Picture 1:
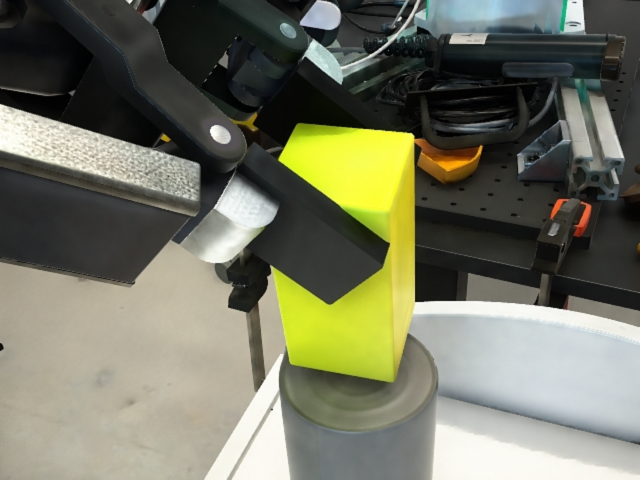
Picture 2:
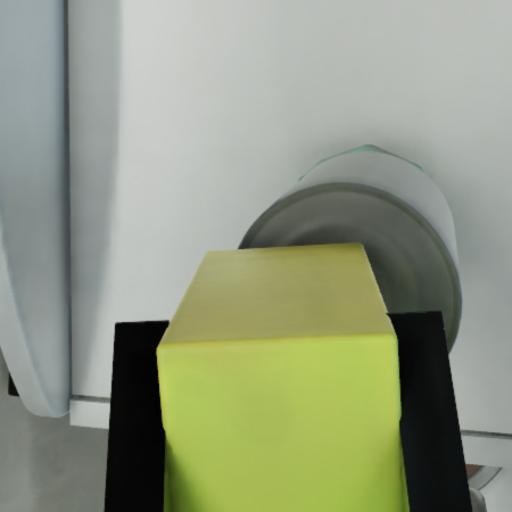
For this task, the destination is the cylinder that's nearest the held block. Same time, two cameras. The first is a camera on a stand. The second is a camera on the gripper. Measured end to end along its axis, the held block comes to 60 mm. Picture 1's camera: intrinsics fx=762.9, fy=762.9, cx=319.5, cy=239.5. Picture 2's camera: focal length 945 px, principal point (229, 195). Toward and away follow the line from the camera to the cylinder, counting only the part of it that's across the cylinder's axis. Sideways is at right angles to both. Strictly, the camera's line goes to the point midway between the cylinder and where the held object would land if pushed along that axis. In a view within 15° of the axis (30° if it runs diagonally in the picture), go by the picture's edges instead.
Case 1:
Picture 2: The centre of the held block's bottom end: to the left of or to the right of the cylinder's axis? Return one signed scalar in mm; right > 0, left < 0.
-6.9
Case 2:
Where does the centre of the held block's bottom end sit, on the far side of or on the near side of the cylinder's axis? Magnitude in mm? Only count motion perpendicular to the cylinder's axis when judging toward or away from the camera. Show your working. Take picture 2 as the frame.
Picture 2: leading end at (287, 324), cylinder at (340, 302)
Picture 1: leading end at (354, 334), cylinder at (355, 370)
Let g be the gap along the axis, d the offset away from picture 2's camera, and s the offset to the right in picture 2
s ≈ -6.9 mm
In picture 2 it looks 7.3 mm out along the axis: 0.27 g + 0.96 d + 0.07 s = 7.3
In picture 1 it looks 10.2 mm out along the axis: 0.71 g + 0.49 d - 0.51 s = 10.2
Solving: g = 4.7 mm, d = 6.8 mm
=> far side, 6.8 mm
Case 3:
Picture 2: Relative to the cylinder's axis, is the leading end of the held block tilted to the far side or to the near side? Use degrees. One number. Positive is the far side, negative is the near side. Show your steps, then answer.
Leading end at (287, 324)
50 mm back along its center line: (284, 425)
If it were straight, that would be at (230, 427)
The difference has a component of 24.6 px to the near side
At about 7.03 px/mm, that's 24.6 / 7.03 = 3.5 mm
Its rear end leans asin(3.5 / 50) = 4° that way, so its leading end points to the far side
=> 4
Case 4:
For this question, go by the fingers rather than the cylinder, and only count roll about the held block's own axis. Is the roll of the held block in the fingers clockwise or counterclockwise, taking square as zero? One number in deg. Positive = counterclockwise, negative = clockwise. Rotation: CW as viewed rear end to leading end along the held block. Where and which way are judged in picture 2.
0
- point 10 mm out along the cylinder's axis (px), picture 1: (354, 343)
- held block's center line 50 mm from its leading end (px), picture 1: (342, 197)
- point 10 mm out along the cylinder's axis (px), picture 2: (334, 316)
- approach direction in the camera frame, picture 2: [0.21, -0.14, 0.97]
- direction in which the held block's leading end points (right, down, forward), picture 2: [0.07, -0.13, 0.99]
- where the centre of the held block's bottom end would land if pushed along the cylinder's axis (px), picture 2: (291, 317)
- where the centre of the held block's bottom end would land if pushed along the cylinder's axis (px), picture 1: (354, 346)
